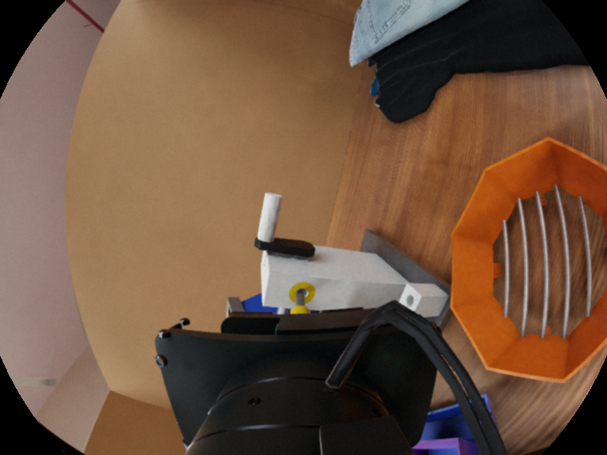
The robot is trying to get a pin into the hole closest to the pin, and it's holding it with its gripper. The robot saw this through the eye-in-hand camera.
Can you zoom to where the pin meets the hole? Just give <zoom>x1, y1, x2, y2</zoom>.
<zoom>250, 250, 350, 350</zoom>
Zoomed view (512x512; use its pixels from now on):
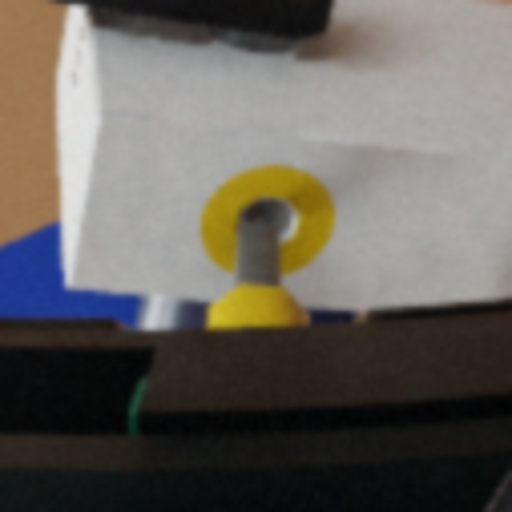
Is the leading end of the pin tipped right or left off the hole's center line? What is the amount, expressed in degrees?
8° right
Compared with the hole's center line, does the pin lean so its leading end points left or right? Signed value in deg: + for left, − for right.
-8
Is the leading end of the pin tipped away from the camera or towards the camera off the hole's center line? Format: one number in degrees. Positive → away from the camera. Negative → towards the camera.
10
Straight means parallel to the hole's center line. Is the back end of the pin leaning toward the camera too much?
Yes
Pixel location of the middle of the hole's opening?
(268, 224)
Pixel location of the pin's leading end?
(258, 228)
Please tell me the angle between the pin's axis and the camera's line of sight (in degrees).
26
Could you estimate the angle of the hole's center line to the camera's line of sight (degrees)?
35
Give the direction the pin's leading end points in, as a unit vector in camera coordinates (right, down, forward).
[-0.01, -0.17, 0.99]
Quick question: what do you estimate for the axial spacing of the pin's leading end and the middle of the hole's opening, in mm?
1
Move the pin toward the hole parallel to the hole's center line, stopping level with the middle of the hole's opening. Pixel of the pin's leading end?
(257, 225)
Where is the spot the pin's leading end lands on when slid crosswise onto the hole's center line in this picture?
(269, 227)
